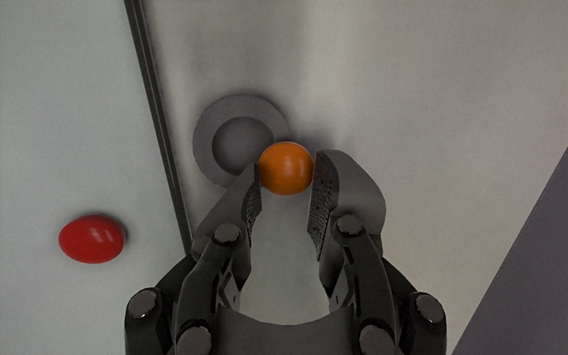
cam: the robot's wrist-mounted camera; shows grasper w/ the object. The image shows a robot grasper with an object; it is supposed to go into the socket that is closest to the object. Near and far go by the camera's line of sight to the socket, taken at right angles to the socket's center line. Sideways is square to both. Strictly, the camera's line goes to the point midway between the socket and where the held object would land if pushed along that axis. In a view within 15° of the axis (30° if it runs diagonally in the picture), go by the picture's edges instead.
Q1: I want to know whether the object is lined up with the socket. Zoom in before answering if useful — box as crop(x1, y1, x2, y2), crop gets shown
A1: crop(190, 20, 410, 240)
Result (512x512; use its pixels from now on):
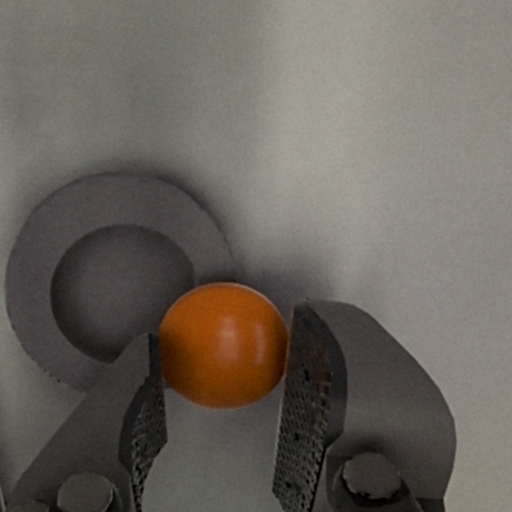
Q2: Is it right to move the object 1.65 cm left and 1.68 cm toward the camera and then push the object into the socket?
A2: No. Tilt the object's rear end 12° right and 6° away from the camera, pivoting on its leading end. Then make that move, and push it straight in.
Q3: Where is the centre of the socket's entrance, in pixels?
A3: (126,298)
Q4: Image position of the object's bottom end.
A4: (223,340)
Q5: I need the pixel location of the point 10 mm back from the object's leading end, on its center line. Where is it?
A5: (223,357)
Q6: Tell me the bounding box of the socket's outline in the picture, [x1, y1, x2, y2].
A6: [50, 224, 198, 364]
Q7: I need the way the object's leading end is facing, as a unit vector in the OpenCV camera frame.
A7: [0.00, -0.41, 0.91]
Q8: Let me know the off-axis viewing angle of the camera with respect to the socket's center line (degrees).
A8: 19°
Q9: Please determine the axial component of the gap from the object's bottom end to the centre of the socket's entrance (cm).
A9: 0.62 cm
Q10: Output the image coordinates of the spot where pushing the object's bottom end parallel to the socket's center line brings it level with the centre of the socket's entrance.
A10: (217,331)
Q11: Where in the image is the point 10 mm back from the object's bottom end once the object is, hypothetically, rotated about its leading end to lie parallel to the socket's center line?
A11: (233,358)
